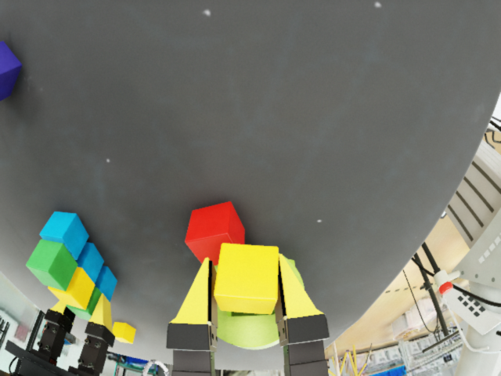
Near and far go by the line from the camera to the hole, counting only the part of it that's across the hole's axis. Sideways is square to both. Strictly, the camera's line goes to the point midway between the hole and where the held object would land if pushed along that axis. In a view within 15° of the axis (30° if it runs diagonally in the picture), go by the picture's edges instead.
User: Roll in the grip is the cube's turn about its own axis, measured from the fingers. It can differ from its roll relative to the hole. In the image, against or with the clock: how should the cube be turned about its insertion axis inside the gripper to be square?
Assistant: against the clock
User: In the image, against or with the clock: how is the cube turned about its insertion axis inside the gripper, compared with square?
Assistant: with the clock
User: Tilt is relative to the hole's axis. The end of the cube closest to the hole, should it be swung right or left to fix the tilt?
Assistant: It should be swung right.
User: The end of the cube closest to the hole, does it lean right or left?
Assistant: It leans left.
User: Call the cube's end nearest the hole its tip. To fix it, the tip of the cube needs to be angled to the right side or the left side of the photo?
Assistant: It needs to be angled to the right side.
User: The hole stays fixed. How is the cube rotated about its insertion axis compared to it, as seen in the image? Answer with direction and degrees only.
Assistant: clockwise 5.5 degrees
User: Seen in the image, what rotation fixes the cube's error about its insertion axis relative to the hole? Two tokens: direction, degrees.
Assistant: anticlockwise 5.5
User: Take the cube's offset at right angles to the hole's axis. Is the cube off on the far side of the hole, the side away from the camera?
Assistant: No
